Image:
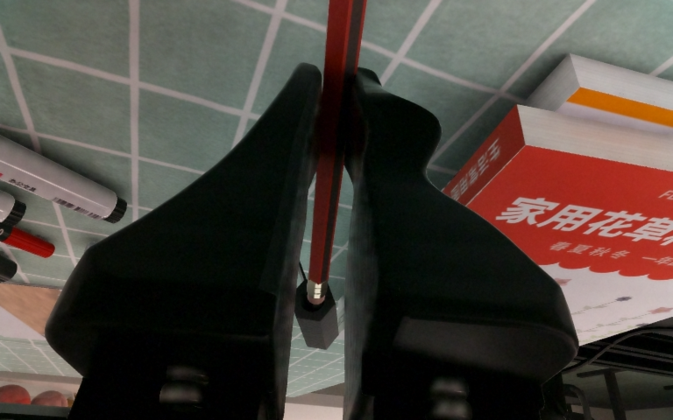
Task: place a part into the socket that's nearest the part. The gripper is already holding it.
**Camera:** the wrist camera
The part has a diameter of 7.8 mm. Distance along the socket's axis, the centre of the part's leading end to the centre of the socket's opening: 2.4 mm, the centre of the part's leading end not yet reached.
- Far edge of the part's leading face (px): (313, 290)
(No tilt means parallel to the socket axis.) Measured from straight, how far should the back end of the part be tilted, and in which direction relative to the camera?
7.6°, toward the camera
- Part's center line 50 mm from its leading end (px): (324, 220)
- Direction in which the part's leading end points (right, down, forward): [-0.09, 0.63, 0.77]
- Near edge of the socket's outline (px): (315, 311)
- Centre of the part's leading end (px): (315, 297)
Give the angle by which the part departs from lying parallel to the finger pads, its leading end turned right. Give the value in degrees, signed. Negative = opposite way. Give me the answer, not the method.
0.0
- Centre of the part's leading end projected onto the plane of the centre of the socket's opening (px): (316, 299)
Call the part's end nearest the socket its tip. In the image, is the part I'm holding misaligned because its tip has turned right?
No
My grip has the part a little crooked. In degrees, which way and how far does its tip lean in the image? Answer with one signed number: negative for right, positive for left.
8.6°
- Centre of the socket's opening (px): (312, 299)
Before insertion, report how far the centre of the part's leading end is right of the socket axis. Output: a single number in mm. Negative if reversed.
+1.6
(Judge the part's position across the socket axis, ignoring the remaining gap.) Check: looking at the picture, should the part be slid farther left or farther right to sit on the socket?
Farther left
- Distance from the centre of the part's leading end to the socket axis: 1.6 mm
